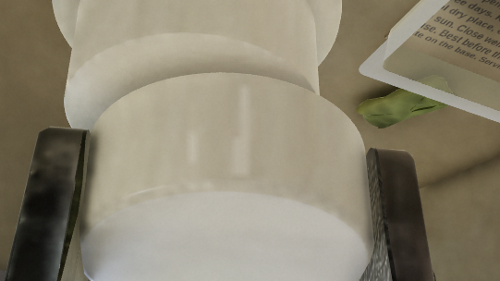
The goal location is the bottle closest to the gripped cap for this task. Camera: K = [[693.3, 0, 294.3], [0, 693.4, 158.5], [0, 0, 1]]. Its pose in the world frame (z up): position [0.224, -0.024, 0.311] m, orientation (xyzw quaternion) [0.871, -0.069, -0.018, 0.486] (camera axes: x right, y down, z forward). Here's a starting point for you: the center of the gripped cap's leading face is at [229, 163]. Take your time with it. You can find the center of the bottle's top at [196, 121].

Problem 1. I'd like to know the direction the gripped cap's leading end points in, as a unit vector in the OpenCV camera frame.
[-0.03, -0.83, 0.56]

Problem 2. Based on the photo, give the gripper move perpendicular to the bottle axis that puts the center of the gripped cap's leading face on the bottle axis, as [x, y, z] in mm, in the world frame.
[-4.0, 7.0, 0.0]

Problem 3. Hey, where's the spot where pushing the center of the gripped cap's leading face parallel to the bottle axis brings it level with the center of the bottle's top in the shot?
[229, 141]

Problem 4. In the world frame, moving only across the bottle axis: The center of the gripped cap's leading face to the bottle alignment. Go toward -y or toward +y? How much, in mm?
+y, 7.0 mm

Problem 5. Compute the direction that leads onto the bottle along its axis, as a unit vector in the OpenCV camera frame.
[-0.04, -0.85, 0.53]

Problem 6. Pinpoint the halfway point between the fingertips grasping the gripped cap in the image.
[230, 159]

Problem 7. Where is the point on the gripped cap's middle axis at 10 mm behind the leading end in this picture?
[228, 216]

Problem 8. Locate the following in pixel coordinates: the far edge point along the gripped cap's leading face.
[225, 228]

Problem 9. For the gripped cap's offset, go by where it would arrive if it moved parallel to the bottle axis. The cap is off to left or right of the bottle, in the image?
Right

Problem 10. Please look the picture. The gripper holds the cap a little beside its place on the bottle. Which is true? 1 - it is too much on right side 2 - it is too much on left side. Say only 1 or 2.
1

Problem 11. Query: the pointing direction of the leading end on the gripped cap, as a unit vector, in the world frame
[0.00, -0.03, -1.00]

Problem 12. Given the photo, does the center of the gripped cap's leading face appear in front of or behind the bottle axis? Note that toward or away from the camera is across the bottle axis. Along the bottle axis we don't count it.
Behind

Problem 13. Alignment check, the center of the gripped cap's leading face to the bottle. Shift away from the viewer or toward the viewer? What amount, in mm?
Toward, 5.7 mm

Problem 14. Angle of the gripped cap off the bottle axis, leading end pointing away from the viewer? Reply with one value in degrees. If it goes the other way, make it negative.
2

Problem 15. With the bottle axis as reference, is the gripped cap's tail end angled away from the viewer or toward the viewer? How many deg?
Toward, 2°

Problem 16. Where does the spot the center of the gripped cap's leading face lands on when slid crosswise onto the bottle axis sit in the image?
[195, 143]

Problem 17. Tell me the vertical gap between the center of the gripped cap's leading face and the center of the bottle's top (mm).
4.3 mm
